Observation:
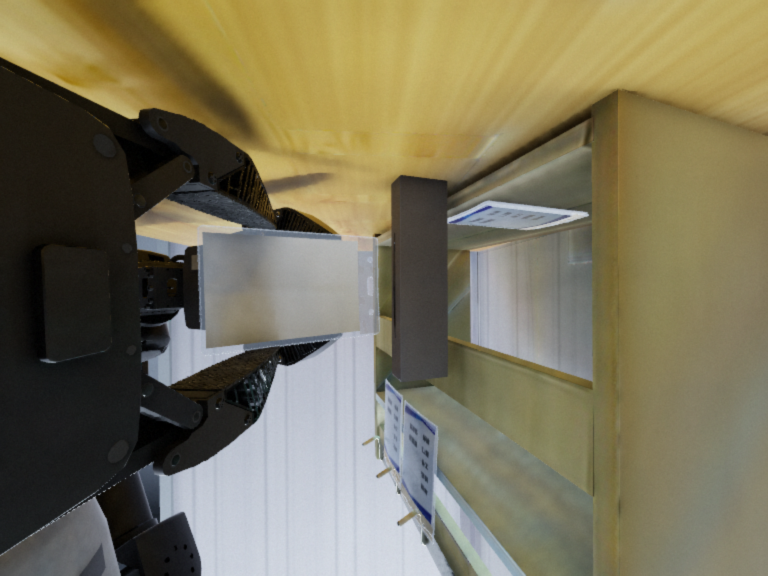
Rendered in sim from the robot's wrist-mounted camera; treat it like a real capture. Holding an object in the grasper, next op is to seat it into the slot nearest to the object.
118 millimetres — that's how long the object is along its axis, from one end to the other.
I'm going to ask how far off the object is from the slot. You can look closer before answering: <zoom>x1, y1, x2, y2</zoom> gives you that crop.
<zoom>140, 120, 470, 450</zoom>
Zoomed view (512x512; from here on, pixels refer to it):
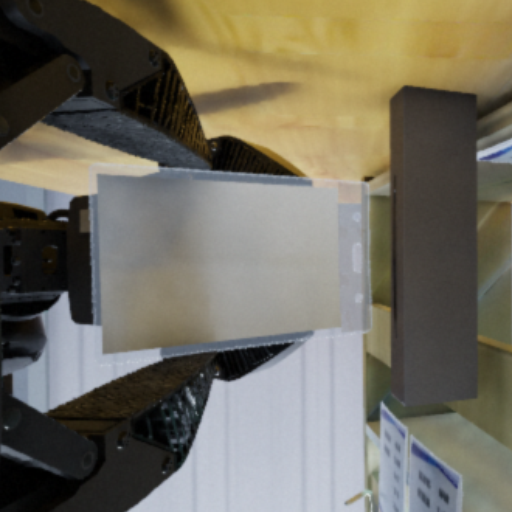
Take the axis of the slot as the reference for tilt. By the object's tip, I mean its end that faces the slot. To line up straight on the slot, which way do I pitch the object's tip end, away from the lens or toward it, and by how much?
Toward the lens, 12°
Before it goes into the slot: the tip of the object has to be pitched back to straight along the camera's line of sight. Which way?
Toward the lens
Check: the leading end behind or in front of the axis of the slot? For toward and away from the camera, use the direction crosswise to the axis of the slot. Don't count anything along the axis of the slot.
In front
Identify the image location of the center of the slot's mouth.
(394, 256)
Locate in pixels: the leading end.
(370, 257)
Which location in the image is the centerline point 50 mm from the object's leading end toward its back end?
(272, 259)
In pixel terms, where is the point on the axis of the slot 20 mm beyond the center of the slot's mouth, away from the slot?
(360, 256)
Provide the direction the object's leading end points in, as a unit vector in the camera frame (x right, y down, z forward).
[0.86, -0.03, 0.51]
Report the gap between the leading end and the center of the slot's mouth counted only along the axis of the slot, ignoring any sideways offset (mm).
21.0 mm
